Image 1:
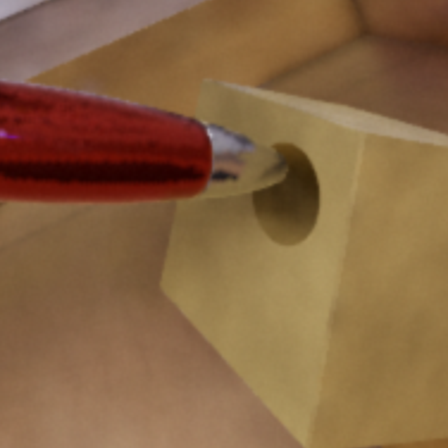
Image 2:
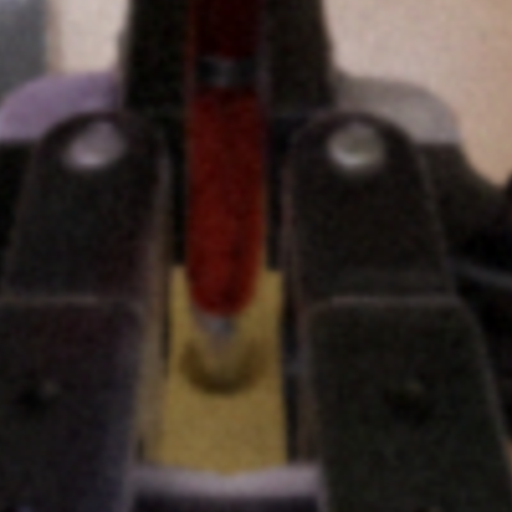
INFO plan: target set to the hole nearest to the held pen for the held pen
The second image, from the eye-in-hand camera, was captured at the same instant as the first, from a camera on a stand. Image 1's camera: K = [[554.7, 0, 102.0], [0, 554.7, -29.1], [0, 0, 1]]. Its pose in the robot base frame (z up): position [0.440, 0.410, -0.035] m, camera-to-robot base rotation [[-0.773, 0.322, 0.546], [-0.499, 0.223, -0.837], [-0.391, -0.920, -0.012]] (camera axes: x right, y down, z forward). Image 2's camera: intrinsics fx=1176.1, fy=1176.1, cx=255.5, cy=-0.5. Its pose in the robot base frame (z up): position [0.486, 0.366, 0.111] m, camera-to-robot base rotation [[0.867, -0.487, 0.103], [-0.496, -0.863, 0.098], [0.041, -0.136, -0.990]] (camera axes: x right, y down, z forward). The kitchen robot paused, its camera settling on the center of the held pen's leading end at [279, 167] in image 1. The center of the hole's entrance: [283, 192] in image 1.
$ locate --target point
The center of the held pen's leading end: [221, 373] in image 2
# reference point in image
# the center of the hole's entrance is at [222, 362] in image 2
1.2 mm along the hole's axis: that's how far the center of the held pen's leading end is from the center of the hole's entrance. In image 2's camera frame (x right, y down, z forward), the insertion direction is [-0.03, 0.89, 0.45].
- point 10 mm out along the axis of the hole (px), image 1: [225, 186]
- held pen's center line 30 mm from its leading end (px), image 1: [88, 147]
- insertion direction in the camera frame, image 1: [0.90, 0.23, 0.37]
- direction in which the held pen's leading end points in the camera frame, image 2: [-0.02, 0.90, 0.43]
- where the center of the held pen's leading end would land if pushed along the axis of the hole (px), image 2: [221, 379]
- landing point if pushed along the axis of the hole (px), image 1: [286, 168]

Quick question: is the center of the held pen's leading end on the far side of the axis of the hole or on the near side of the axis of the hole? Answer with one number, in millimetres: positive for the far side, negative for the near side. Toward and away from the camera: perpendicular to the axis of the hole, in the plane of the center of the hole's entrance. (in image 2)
-3.4

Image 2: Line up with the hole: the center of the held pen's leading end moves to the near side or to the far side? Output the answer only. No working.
far side

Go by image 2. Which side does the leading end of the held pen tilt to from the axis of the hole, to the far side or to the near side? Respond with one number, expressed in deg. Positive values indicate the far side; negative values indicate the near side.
-1

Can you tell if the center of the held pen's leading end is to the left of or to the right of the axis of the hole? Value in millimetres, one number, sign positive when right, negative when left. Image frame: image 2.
-0.1

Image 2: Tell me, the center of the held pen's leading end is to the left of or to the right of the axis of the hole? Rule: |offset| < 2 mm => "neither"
neither
